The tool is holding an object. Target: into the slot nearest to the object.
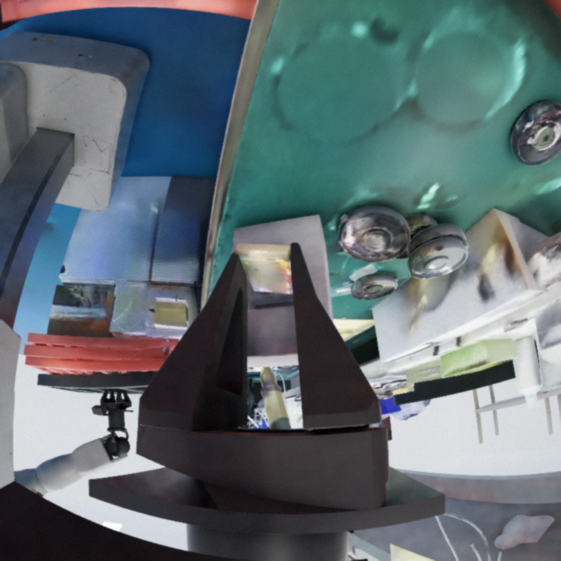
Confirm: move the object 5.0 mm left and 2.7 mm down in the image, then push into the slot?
No. Tilt the object's rear end 3° left and 8° down in the image, pivoting on its leading end. Turn it 11° counterclockwise, as seen from its rear end. Then make that move, and slide it straight in.
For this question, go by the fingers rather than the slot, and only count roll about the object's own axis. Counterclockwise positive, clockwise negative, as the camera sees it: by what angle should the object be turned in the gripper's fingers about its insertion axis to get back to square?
12°
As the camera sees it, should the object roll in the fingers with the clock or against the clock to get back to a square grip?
against the clock
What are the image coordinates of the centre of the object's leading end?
(277, 290)
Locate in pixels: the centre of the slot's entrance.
(271, 300)
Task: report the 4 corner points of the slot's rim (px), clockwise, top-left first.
(246, 296), (296, 290), (296, 304), (246, 310)
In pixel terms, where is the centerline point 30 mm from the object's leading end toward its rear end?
(262, 252)
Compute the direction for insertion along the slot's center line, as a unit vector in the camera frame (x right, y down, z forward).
[0.24, 0.42, 0.87]
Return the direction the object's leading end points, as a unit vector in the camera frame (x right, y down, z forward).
[0.19, 0.55, 0.81]
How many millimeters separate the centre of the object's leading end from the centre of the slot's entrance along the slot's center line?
6.7 mm
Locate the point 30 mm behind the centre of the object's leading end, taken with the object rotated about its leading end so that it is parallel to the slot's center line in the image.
(258, 261)
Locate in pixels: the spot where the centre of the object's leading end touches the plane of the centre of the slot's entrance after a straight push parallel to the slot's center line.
(280, 295)
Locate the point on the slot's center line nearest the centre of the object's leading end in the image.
(267, 295)
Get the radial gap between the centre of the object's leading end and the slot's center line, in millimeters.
5.7 mm
